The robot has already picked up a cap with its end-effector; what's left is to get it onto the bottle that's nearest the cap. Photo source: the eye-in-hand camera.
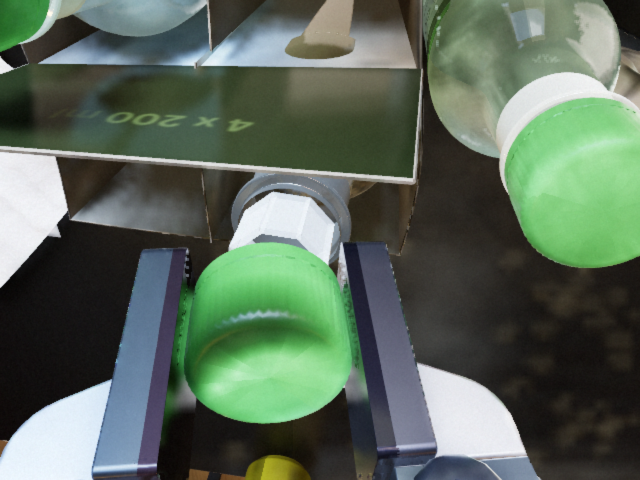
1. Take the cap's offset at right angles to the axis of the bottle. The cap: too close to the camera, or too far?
Too close

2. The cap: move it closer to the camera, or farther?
Farther

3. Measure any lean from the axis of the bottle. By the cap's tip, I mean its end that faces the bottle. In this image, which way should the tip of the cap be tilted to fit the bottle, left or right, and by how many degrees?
Right, 12 degrees
